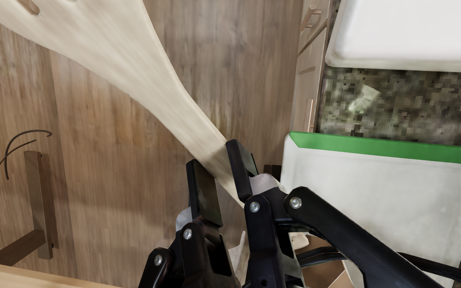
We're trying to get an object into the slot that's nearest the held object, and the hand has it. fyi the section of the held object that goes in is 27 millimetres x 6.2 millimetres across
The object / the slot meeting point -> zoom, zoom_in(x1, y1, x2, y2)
zoom_in(260, 188, 360, 288)
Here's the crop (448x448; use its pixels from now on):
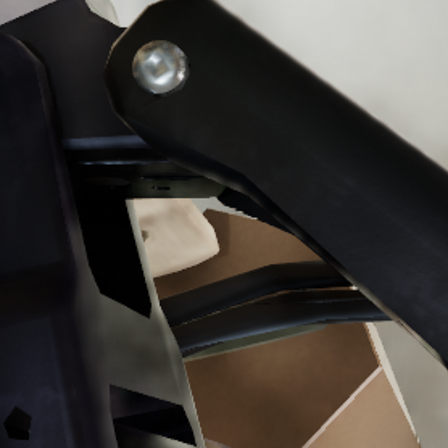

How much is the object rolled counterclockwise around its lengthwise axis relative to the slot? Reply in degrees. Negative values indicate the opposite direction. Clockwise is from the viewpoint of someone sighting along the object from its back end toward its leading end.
-1

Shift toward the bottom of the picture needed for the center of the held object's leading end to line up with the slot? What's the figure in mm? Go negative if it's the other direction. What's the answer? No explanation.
14.8

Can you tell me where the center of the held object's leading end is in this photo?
(159, 263)

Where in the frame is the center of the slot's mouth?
(242, 326)

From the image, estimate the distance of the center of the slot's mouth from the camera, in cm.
25.8 cm

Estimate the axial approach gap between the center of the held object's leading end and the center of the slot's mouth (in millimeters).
2.1 mm

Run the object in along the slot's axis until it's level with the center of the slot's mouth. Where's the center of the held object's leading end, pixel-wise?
(162, 267)
